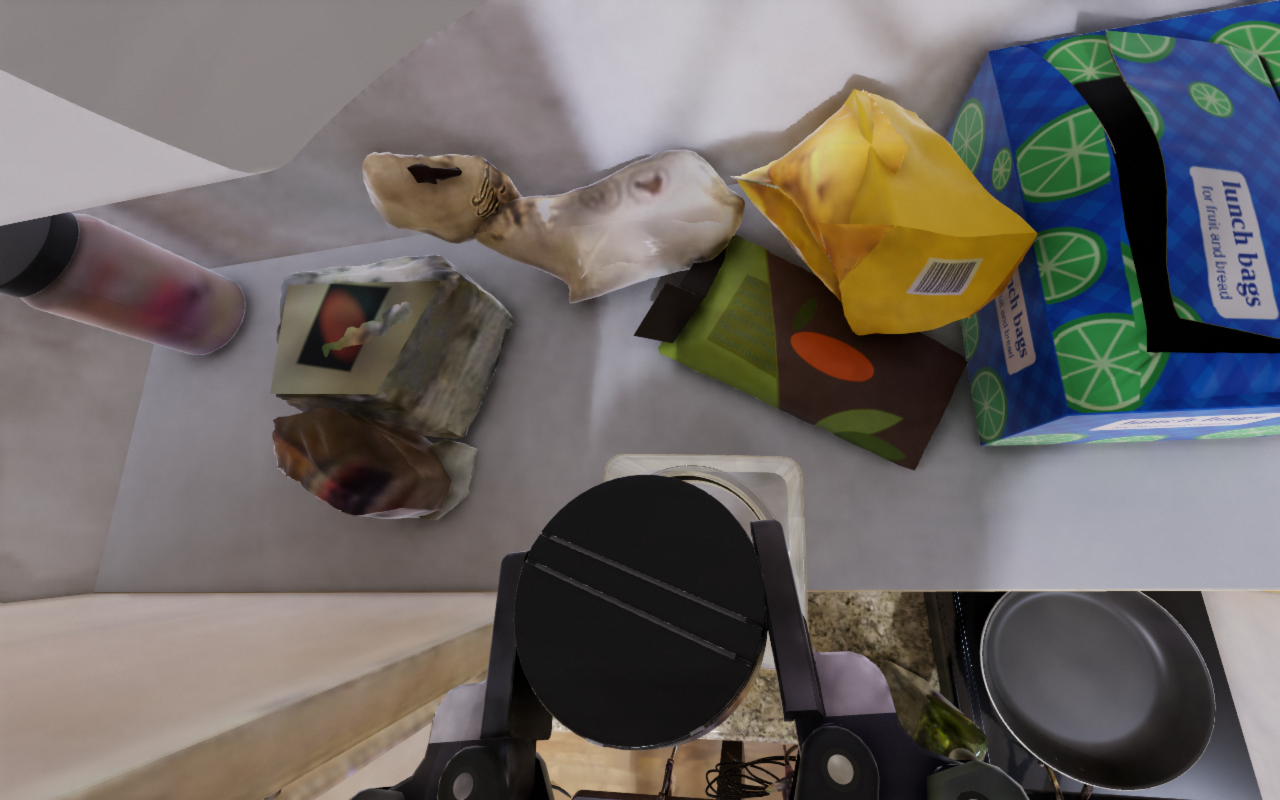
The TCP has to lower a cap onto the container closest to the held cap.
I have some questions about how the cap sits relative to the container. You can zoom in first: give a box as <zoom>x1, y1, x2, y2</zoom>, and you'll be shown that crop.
<zoom>430, 350, 880, 800</zoom>
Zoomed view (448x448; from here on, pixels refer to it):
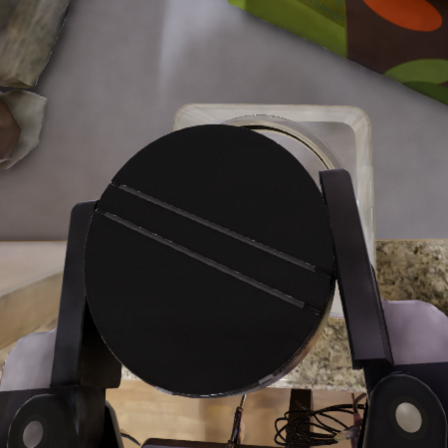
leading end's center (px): (220, 258)
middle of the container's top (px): (253, 212)
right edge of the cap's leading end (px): (336, 261)
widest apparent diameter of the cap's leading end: 244 px
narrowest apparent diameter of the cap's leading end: 220 px
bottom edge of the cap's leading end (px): (211, 396)

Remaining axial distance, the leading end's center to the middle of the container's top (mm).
Unclear from nearly end-on: roughly 5 to 20 mm. A side view would help.
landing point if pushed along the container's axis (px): (228, 250)
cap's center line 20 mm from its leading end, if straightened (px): (203, 275)

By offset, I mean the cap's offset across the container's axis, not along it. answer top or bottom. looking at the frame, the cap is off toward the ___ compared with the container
bottom

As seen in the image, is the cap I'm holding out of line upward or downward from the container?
downward

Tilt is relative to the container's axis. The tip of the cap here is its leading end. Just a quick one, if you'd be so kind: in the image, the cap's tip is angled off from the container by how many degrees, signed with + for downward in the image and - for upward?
+20°

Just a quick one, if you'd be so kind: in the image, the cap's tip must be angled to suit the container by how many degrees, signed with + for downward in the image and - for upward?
-20°

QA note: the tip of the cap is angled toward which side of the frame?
Right

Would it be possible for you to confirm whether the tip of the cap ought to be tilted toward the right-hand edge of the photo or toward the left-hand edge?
It ought to be tilted toward the left-hand edge.
